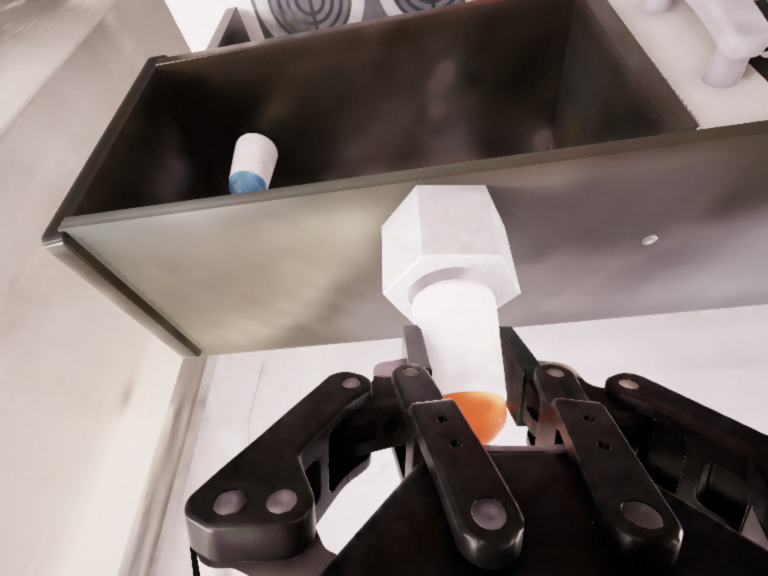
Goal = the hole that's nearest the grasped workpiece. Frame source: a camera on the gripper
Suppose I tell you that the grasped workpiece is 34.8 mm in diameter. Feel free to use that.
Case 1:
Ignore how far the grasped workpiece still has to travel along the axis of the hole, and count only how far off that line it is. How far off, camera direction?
7.0 mm too close to the camera.
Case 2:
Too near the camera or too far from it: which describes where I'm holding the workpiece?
Too near the camera.
